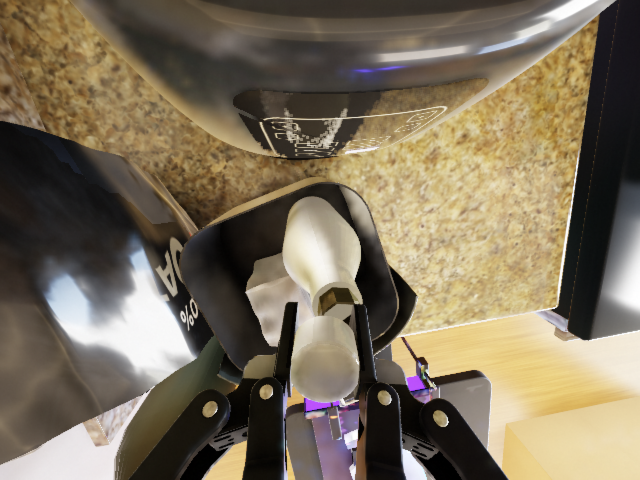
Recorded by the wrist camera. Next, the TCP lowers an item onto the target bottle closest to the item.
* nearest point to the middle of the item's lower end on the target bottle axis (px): [347, 337]
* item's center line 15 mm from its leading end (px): [324, 365]
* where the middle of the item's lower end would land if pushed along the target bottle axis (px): [321, 328]
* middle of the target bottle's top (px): [342, 321]
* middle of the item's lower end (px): [324, 344]
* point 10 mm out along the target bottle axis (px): [345, 333]
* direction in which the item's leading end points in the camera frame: [0.02, -0.20, 0.98]
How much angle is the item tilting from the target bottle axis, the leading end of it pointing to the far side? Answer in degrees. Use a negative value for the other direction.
6
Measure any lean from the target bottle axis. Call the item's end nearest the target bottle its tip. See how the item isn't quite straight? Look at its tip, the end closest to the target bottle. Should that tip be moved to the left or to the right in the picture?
Left
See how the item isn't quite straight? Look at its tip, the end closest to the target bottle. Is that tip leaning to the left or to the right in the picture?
Right
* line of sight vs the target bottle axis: 35°
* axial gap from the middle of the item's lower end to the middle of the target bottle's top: 13 mm
